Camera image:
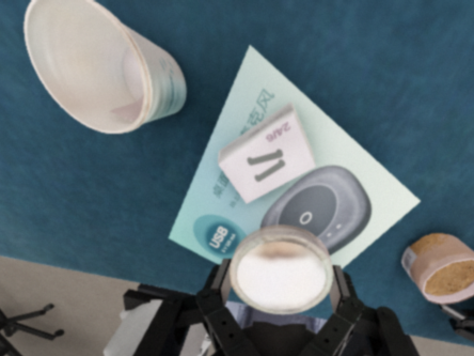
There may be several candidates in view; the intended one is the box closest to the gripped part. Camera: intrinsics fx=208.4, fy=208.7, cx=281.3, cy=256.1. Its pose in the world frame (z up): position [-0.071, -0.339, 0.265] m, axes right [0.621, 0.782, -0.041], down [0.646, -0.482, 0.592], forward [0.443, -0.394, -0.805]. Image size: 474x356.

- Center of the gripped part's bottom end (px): (281, 268)
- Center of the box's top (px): (283, 221)
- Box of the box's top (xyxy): [167, 43, 421, 306]
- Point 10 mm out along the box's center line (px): (283, 227)
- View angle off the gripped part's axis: 38.3°
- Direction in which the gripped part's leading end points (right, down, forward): [0.03, -0.57, 0.82]
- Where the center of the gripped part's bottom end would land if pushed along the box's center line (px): (282, 248)
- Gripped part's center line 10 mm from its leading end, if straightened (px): (281, 276)
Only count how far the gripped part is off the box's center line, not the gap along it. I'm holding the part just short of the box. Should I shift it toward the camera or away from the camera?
I should shift it toward the camera.
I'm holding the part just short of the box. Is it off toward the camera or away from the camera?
It's off away from the camera.
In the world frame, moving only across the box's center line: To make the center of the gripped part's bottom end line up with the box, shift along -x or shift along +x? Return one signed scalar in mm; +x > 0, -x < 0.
-22.5
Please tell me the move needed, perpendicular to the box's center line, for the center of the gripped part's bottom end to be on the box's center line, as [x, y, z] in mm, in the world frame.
[-22.5, 18.6, 0.0]
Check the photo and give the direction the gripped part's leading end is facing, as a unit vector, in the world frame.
[0.01, -0.02, -1.00]
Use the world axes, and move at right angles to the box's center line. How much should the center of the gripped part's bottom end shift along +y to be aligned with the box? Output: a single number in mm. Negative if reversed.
18.6
